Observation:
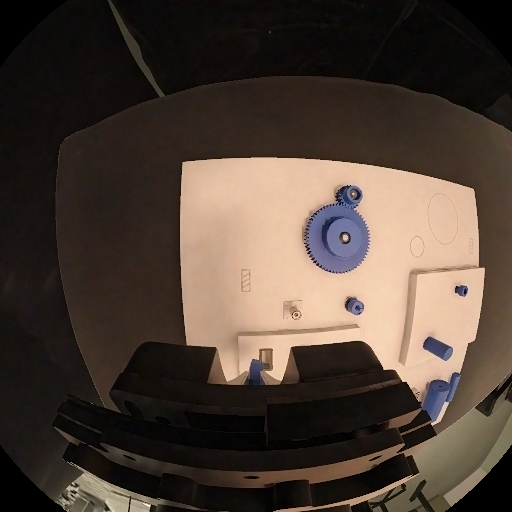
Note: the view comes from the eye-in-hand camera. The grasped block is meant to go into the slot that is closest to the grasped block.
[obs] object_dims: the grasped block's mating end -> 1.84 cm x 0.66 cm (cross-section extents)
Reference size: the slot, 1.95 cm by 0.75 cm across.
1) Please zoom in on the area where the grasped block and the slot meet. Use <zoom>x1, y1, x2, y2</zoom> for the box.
<zoom>210, 310, 310, 410</zoom>
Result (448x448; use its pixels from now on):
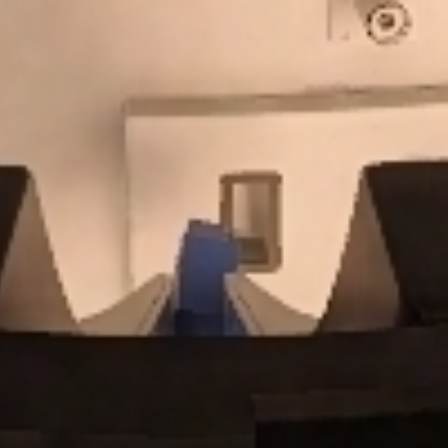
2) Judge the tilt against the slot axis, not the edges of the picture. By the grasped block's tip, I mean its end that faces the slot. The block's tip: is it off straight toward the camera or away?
Away, by 4°.
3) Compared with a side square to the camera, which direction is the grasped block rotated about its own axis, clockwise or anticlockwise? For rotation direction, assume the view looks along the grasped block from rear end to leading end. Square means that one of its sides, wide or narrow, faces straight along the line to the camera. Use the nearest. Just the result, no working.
Clockwise
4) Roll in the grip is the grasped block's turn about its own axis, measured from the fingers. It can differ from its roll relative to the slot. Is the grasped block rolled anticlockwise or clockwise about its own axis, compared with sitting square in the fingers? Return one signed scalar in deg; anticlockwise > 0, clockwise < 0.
-13
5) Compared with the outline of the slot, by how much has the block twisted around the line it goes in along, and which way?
Clockwise, 14°.
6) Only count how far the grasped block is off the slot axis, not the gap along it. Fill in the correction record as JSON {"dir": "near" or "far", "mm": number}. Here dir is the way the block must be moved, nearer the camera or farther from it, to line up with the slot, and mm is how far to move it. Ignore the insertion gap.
{"dir": "far", "mm": 6.6}
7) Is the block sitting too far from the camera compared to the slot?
No
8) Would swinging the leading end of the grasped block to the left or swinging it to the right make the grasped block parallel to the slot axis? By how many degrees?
Right, 1 degree
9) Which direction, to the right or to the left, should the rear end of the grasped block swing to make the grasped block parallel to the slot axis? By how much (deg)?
Left, 1 degree
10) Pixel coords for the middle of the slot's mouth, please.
x=250, y=224
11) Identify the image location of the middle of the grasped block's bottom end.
x=196, y=265
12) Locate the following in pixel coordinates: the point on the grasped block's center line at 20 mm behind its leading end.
x=197, y=320
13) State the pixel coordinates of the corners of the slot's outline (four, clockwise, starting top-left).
x=232, y=183, x=269, y=181, x=269, y=262, x=232, y=264
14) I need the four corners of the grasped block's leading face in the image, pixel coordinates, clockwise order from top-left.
x=189, y=217, x=225, y=224, x=203, y=310, x=167, y=304
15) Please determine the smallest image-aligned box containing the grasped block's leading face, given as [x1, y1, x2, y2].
[167, 217, 225, 310]
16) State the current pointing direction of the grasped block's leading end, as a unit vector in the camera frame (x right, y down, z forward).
[-0.02, 0.04, 1.00]
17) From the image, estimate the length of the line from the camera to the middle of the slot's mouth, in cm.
20.8 cm
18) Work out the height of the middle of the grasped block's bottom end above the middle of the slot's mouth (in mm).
26.3 mm
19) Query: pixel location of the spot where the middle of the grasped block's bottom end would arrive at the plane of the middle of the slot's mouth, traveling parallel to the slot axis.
x=195, y=200
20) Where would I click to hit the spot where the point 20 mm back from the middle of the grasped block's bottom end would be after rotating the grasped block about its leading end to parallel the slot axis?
x=196, y=327
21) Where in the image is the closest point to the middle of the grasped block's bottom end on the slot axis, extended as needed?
x=259, y=291
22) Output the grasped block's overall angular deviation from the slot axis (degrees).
4 degrees
